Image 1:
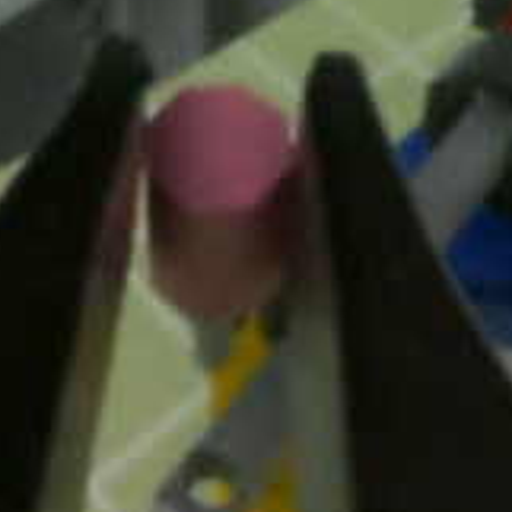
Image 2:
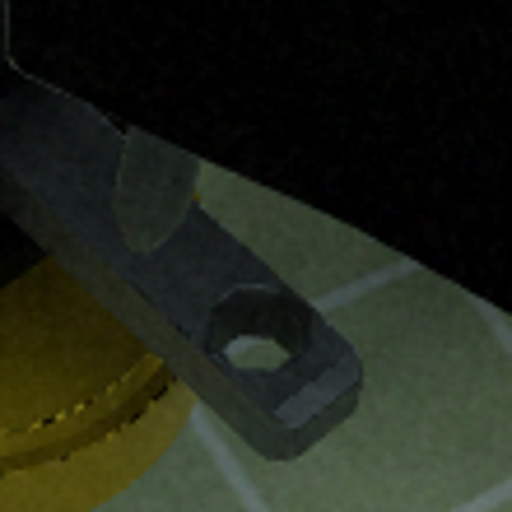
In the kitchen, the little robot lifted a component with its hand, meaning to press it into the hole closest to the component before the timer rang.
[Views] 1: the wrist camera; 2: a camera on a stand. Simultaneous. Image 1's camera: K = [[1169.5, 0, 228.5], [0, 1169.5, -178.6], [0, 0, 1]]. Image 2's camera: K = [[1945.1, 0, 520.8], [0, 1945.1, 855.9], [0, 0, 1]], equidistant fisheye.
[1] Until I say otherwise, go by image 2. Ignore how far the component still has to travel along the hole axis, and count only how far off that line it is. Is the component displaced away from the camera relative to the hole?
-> Yes

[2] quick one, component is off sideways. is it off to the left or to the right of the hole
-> to the left

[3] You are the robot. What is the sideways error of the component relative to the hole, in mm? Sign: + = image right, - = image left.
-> -8.9 mm

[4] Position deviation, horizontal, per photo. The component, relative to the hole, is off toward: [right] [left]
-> Left

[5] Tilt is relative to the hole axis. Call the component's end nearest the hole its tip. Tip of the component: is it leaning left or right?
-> Left.

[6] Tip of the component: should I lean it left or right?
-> Right.

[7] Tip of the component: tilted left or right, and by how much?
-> Left by 7°
